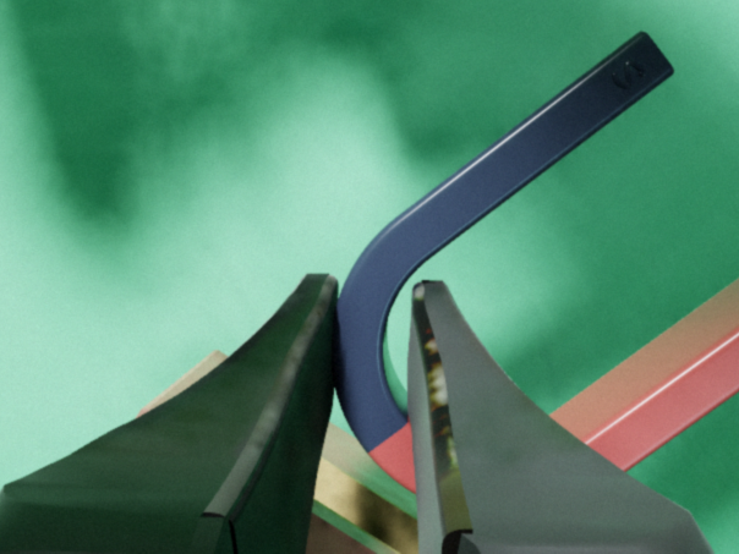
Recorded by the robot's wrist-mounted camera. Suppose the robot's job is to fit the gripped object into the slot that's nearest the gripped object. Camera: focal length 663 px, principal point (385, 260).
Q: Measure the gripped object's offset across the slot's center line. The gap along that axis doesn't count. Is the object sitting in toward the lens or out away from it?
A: in
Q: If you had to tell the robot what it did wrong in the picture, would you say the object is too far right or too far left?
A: I'd say it's too far left.
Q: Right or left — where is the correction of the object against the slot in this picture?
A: Right
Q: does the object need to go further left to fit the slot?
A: no
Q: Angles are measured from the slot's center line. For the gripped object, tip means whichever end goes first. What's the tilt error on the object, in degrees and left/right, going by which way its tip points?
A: 19° left
